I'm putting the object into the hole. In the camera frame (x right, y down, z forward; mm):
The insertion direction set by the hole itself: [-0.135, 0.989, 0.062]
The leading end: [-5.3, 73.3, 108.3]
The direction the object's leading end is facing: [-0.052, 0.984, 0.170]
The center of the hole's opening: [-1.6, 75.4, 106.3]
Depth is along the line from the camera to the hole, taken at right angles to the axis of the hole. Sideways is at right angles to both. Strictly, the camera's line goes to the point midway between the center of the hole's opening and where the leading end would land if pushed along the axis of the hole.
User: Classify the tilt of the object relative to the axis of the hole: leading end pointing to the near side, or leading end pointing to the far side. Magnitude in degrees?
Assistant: Far side, 6.5 degrees
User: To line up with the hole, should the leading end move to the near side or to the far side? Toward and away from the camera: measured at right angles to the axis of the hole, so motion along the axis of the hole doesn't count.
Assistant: Near side
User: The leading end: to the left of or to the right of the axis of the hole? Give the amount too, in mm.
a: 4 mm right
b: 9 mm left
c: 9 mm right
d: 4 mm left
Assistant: d
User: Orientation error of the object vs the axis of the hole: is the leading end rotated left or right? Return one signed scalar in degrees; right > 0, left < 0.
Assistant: +4.2
